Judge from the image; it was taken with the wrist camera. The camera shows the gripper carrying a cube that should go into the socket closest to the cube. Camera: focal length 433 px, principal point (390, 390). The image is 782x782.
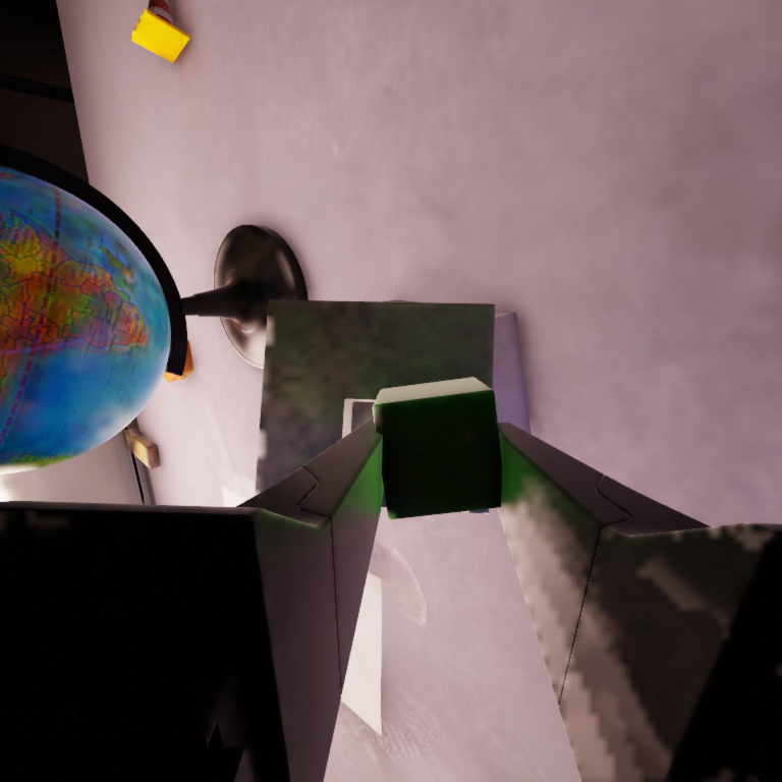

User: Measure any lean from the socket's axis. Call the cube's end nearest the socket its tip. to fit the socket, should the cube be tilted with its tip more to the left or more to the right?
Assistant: right
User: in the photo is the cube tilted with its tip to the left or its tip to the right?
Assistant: left
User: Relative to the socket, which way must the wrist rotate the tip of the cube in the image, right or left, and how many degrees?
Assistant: Right, 3 degrees
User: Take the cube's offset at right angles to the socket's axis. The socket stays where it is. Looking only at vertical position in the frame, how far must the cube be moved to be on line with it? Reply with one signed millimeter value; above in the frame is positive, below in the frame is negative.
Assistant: -4 mm
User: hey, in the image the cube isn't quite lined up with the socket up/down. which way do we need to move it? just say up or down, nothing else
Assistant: down
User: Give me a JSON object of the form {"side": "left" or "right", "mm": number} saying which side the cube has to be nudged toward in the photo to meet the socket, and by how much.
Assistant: {"side": "left", "mm": 18}
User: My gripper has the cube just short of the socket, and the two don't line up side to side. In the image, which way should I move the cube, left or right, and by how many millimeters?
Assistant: Left, 18 mm
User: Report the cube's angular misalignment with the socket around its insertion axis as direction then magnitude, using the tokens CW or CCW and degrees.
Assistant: CCW 10
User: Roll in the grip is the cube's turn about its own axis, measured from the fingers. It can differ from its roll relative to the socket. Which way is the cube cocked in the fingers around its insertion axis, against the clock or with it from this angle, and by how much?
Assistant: Against the clock, 9°
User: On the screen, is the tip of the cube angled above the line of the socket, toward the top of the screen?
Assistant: Yes
